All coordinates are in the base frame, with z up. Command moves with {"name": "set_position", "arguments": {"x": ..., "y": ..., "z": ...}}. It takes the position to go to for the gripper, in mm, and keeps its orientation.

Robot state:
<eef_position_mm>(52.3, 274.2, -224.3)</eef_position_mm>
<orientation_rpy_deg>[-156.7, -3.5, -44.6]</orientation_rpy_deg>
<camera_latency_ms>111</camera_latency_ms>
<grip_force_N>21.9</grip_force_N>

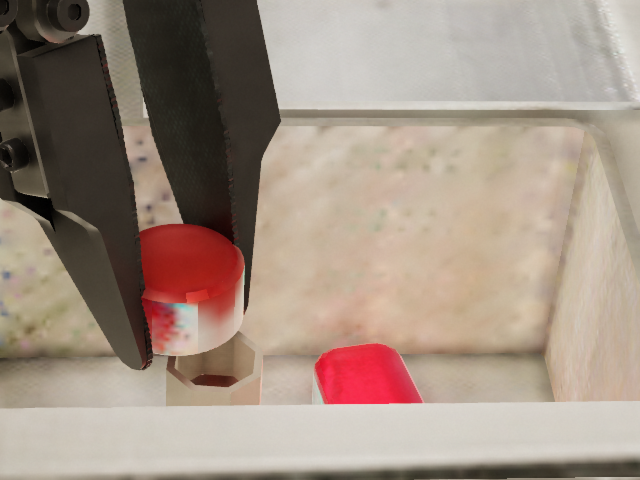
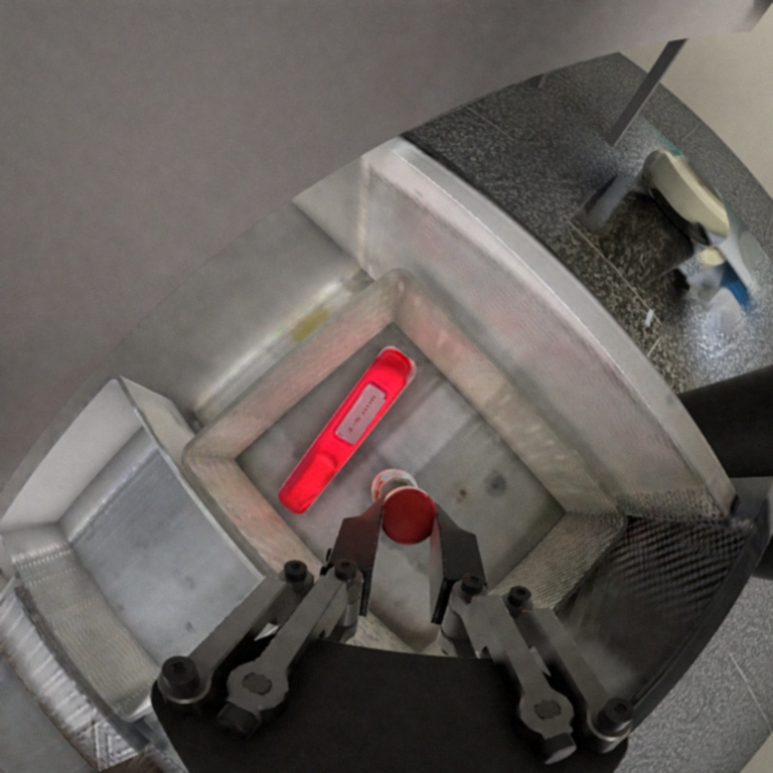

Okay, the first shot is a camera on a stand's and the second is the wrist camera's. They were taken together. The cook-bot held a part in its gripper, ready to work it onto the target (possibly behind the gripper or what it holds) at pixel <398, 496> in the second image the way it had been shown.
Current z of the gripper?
-224.3 mm
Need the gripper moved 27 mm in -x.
{"name": "set_position", "arguments": {"x": 25.3, "y": 274.2, "z": -224.3}}
